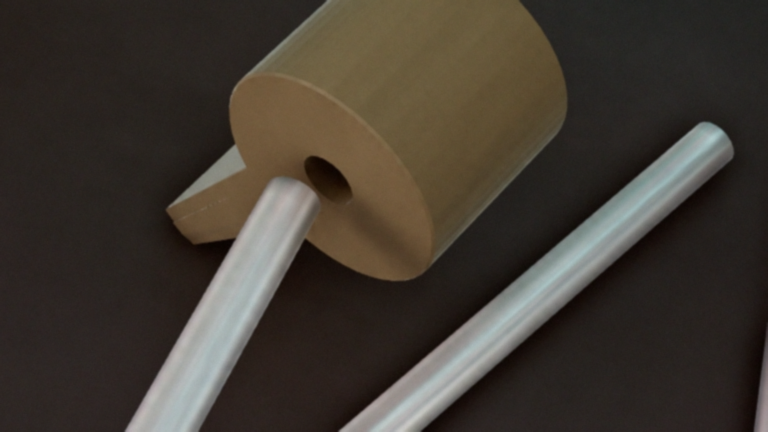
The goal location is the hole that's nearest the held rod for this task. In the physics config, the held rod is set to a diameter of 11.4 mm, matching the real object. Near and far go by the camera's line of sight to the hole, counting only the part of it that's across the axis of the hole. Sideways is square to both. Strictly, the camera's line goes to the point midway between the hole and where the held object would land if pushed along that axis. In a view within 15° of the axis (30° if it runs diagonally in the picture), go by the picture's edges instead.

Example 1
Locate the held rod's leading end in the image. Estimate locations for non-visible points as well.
[294, 196]
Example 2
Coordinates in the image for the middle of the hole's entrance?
[328, 180]
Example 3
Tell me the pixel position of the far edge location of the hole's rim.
[317, 190]
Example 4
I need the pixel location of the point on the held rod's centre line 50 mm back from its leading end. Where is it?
[182, 394]
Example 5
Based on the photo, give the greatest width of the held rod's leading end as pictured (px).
59 px
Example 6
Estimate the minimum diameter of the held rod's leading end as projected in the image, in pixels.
33 px
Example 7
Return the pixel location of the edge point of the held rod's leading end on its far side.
[282, 209]
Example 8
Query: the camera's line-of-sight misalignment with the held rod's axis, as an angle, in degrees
56°
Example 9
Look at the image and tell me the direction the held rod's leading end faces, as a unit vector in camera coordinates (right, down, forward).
[0.38, -0.72, 0.58]
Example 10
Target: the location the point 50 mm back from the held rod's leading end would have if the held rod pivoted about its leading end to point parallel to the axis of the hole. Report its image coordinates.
[120, 365]
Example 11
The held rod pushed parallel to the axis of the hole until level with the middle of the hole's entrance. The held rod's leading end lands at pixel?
[317, 174]
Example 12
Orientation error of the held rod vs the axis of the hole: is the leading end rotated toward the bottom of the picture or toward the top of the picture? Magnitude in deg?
Up, 13°
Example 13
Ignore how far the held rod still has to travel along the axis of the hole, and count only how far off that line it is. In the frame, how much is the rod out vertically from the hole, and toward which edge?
2.4 mm, toward the top edge
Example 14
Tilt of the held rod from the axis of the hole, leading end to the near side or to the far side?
Far side
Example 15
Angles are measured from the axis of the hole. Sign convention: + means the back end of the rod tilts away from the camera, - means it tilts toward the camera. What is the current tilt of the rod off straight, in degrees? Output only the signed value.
-9
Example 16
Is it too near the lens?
No
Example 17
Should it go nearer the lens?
Yes
